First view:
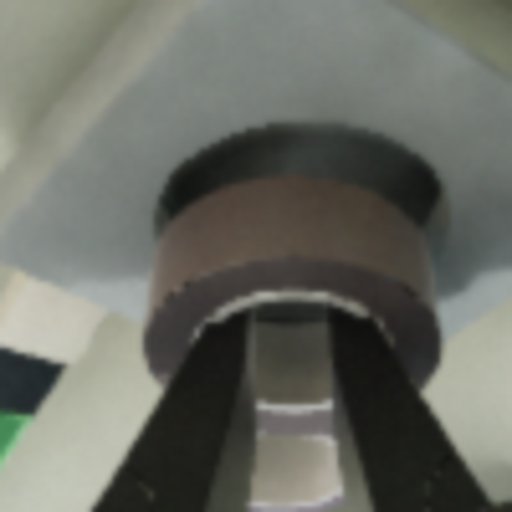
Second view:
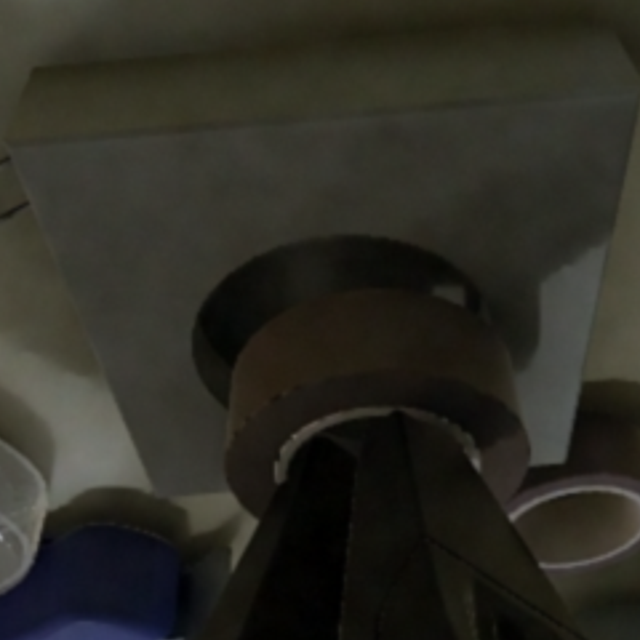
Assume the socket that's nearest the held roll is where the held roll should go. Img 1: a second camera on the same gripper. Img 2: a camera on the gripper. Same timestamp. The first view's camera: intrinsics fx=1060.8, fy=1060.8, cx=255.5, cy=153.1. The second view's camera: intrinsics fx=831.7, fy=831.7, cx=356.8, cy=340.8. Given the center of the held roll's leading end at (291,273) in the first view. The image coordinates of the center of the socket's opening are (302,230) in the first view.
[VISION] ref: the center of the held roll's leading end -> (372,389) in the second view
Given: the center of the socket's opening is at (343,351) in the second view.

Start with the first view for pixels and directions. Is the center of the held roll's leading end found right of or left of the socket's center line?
left
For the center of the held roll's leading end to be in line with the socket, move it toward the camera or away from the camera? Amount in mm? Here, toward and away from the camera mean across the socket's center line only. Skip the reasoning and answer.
8 mm toward
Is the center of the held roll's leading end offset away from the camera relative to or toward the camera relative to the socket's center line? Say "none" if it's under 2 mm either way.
away
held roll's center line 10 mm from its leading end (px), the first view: (292,327)
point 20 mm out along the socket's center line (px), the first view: (306,346)
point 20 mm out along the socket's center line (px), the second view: (351,468)
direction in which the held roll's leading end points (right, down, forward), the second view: [-0.04, -0.72, 0.69]
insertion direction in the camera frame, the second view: [-0.06, -0.72, 0.69]
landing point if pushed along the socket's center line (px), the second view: (371,382)
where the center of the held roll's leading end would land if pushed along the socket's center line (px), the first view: (291,266)
